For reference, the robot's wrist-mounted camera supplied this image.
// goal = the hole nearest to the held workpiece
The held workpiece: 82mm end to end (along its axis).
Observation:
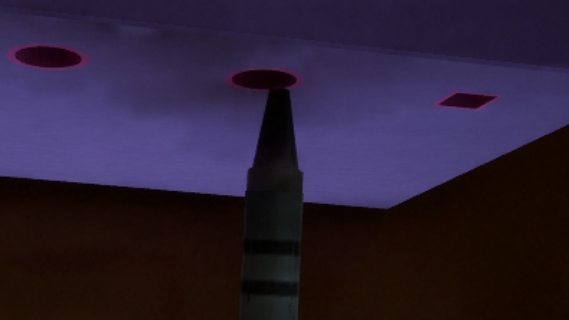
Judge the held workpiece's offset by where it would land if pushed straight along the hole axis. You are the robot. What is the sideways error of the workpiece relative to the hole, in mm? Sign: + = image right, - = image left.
+2.1 mm
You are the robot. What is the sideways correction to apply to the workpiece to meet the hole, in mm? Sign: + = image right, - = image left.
-2.1 mm
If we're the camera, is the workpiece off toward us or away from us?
away from us
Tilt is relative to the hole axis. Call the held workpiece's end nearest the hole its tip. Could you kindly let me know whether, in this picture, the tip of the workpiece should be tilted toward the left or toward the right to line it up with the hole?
The tip should be tilted toward the left.
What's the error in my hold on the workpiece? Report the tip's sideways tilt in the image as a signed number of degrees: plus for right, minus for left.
1.5°
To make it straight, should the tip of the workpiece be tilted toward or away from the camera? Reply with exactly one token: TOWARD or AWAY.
AWAY
